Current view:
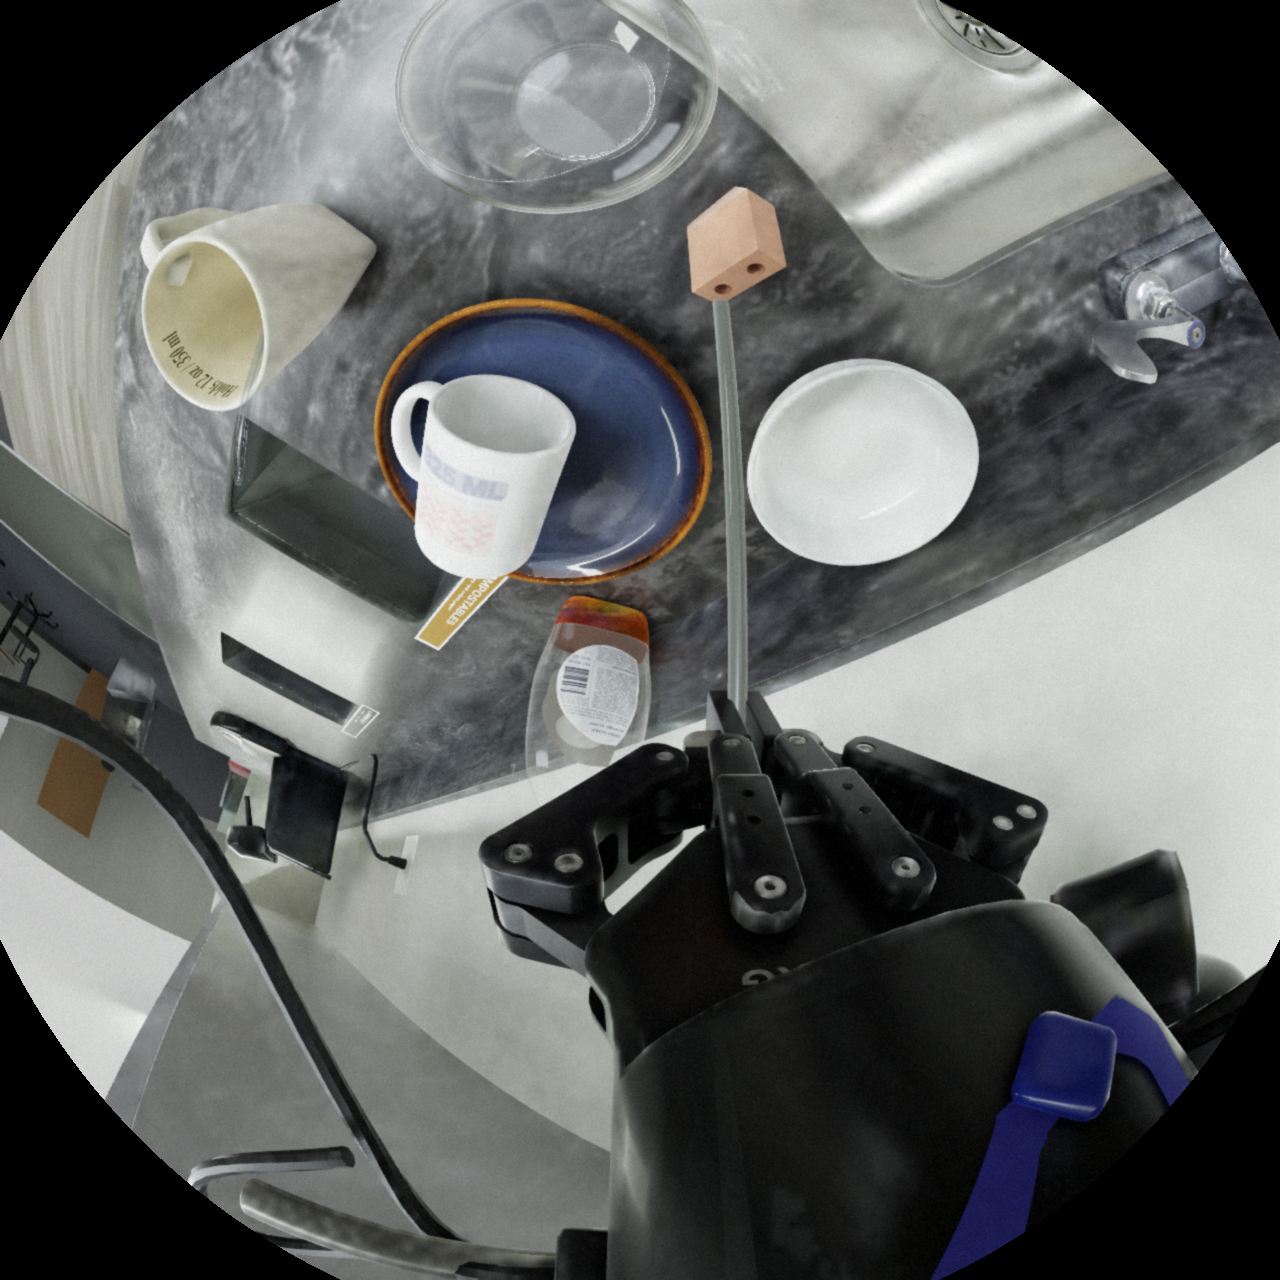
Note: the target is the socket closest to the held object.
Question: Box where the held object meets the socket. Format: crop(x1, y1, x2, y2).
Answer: crop(680, 260, 780, 360)
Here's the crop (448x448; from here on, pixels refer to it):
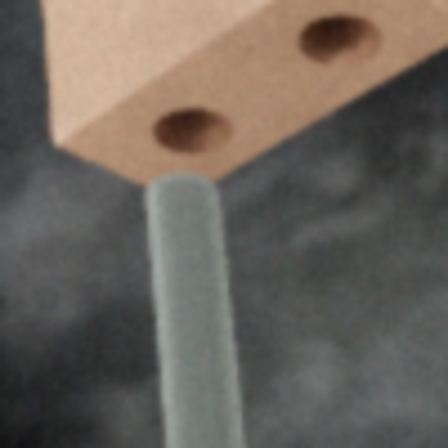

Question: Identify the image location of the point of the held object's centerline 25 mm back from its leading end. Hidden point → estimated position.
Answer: [201, 401]

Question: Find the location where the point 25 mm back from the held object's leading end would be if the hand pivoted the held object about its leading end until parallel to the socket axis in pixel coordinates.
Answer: [201, 414]

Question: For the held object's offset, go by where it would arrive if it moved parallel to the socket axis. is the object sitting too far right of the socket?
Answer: no

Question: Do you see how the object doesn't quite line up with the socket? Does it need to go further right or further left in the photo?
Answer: It needs to go further right.

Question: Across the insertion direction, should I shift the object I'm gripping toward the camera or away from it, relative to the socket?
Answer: I should shift it toward the camera.

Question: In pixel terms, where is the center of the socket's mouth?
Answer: [193, 131]

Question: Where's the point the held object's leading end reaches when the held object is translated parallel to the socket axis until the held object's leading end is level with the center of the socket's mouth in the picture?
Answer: [179, 168]

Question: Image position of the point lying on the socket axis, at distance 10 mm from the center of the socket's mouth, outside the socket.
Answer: [201, 215]

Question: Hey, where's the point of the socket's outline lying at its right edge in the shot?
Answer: [233, 130]

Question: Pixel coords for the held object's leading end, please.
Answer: [181, 194]

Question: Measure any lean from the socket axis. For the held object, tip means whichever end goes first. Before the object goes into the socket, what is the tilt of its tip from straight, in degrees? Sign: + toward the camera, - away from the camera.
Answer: -5°

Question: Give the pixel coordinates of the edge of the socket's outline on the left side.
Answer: [153, 133]

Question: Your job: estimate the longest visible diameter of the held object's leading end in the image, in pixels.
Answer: 72 px

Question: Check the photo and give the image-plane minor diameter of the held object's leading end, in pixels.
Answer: 43 px

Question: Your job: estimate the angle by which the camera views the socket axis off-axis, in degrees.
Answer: 53°

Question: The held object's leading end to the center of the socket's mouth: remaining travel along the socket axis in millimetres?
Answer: 3.2 mm
